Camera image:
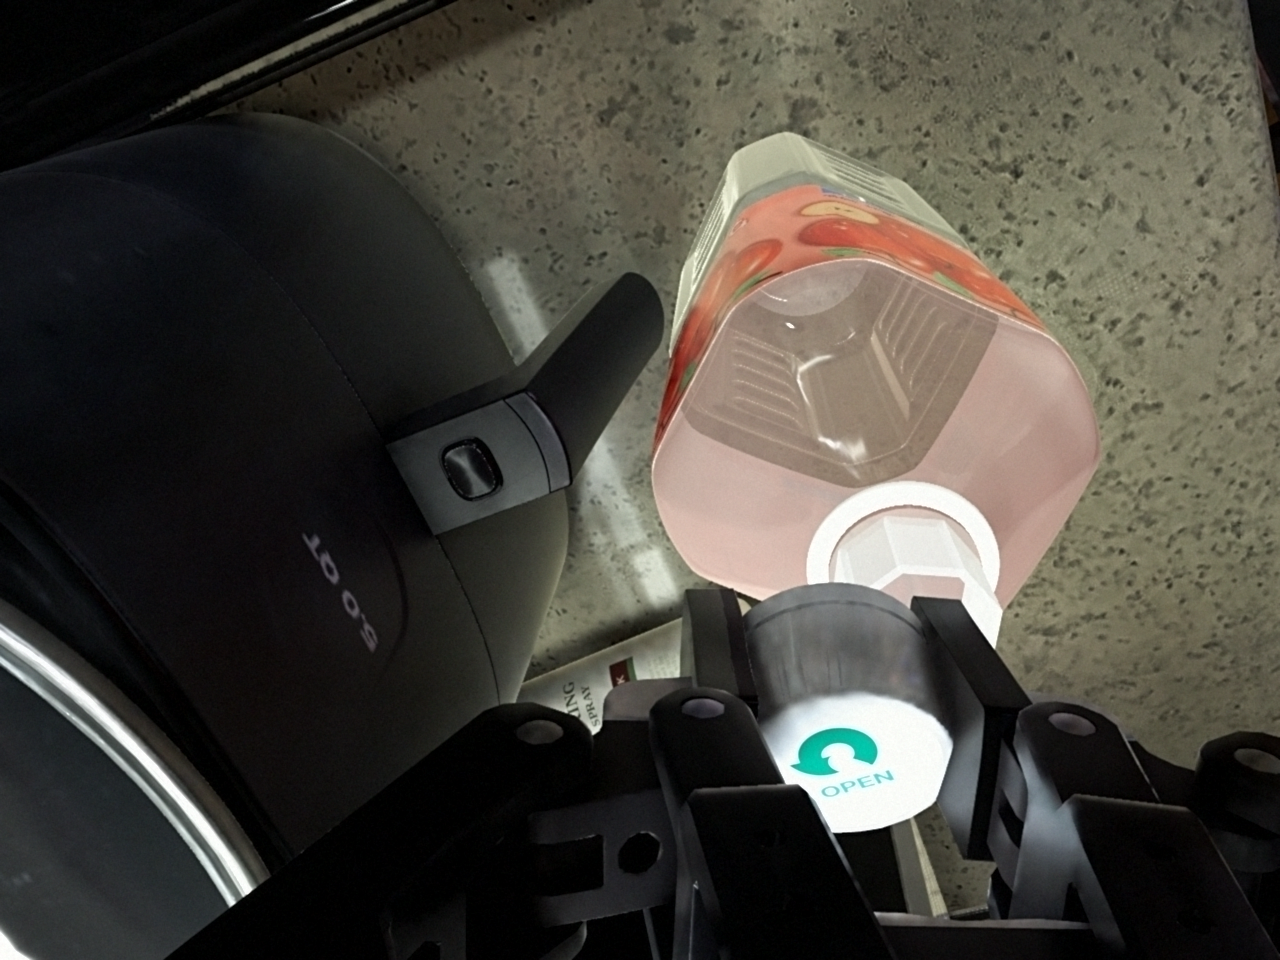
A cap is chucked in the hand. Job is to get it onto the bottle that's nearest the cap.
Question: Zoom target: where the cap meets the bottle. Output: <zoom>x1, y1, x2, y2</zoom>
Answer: <zoom>620, 380, 1140, 900</zoom>
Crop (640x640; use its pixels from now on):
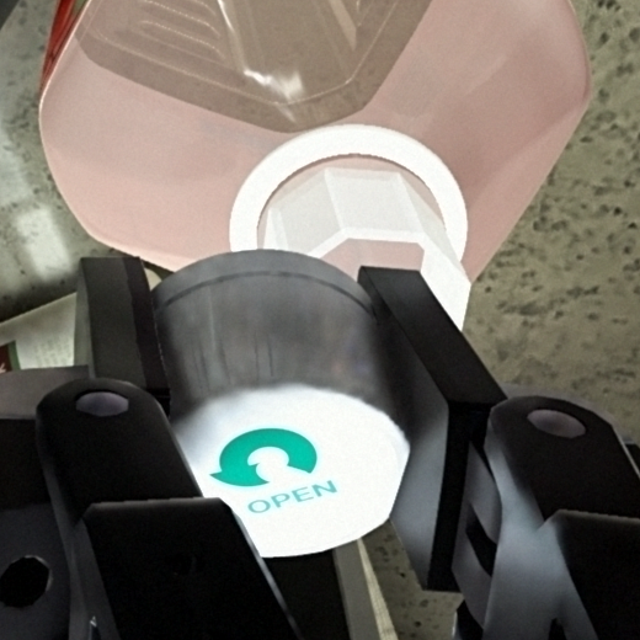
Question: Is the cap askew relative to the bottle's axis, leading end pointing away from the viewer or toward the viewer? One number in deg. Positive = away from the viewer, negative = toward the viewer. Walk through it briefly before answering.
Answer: If it were straight, the cap would be seen about 34° from end-on
It's seen about 46° from end-on
Its back end leans 46 - 34 = 12° away from the viewer, so its leading end points toward the viewer
So: -12
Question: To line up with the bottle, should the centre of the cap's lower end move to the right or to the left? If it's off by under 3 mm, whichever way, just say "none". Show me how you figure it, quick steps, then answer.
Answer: Leading end at [251, 343], bottle at [370, 311]
Gap along the axis ≈ 6.6 mm
Pushed straight on, it lands at [247, 314]
Its miss has a component of 120.7 px to the left
Scale that way ≈ 7.93 px/mm
Offset = 120.7 / 7.93 = 15.2 mm
So: Right
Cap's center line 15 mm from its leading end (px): [266, 437]
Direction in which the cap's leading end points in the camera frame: [0.03, -0.59, 0.81]
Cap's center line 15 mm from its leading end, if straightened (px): [264, 416]
